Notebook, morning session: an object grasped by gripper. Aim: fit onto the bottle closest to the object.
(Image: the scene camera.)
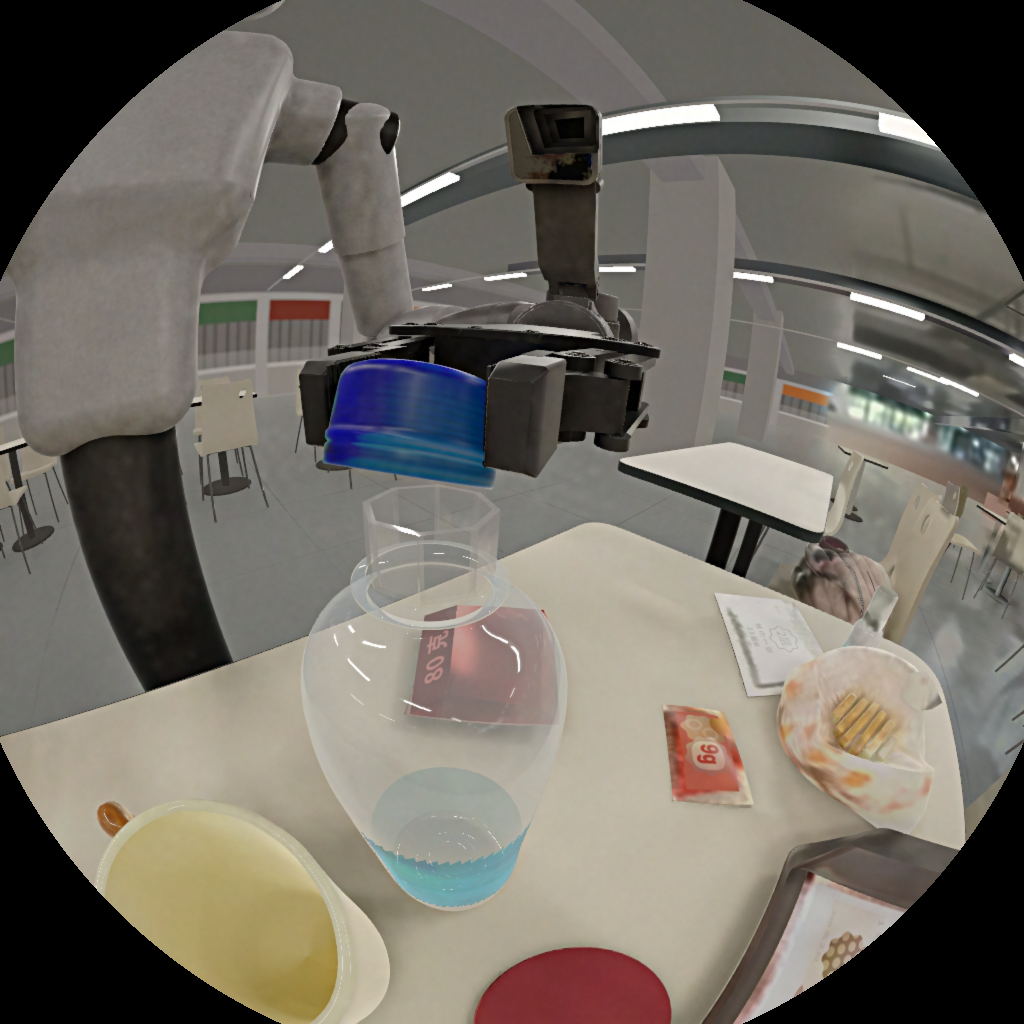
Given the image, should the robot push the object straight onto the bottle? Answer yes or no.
No. Tilt the object's upper end 9° left and 17° closer to the camera, pivoting on its bottom. Shift the object 4 mm right. Then push it straight on.
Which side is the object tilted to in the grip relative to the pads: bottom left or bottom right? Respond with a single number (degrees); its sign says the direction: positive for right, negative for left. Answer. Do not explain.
0
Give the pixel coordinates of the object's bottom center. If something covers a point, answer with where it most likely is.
[407, 476]
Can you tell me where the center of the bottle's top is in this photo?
[429, 505]
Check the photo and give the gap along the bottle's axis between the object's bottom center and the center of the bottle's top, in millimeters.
6 mm
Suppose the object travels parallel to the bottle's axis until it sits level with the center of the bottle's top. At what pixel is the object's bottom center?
[407, 506]
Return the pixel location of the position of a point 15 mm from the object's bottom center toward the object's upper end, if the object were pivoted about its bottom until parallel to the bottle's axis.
[409, 392]
